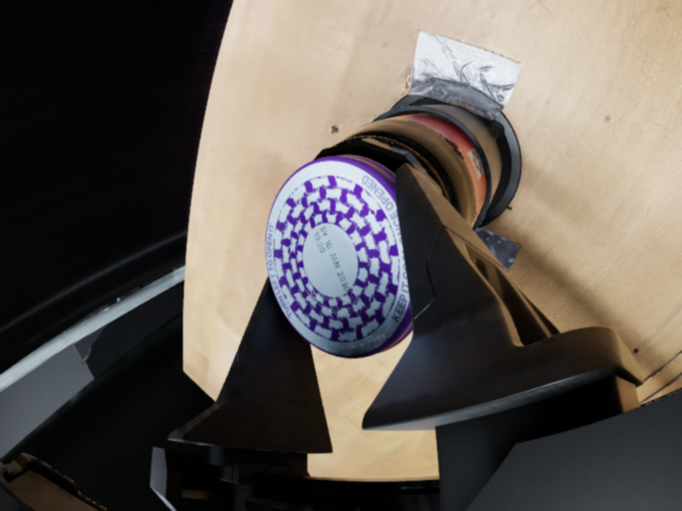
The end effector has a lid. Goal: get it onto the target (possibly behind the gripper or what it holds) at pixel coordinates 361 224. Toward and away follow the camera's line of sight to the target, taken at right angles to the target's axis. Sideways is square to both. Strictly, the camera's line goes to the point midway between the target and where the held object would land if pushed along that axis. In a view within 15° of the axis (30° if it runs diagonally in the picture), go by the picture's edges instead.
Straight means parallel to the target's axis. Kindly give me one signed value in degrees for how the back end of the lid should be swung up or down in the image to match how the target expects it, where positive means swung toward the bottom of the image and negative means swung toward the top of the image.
+19°
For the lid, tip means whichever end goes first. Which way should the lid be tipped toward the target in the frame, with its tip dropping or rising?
rising
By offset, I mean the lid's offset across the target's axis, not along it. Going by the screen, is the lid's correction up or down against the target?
The correction is up on the screen.
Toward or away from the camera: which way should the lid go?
Toward the camera
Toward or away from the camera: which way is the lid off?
Away from the camera
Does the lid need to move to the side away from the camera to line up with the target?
No
